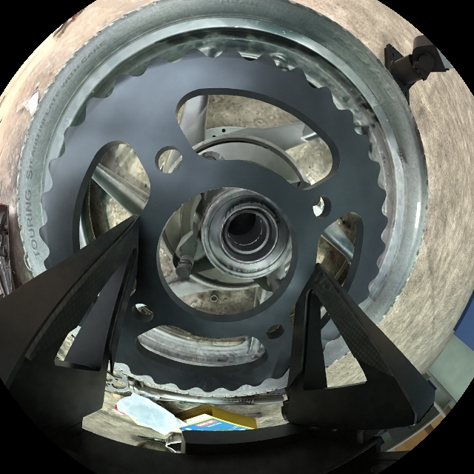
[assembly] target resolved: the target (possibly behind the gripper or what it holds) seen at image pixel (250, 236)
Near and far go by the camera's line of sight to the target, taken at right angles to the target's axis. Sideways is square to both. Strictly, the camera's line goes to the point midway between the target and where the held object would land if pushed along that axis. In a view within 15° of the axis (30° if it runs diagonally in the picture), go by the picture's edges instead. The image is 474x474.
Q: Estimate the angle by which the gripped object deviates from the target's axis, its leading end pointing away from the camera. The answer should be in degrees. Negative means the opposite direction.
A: 1

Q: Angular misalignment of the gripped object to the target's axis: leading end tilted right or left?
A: Left

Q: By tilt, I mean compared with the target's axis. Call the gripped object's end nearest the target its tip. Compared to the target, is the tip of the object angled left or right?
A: Left.

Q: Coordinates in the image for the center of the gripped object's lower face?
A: [228, 258]

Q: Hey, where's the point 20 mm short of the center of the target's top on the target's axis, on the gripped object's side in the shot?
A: [257, 248]

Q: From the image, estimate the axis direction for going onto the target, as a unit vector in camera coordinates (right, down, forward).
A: [-0.10, -0.27, 0.96]

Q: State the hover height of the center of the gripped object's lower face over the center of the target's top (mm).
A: 26.8

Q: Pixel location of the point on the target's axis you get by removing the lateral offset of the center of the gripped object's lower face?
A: [260, 253]

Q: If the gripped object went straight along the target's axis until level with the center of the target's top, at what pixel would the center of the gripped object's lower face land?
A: [225, 240]
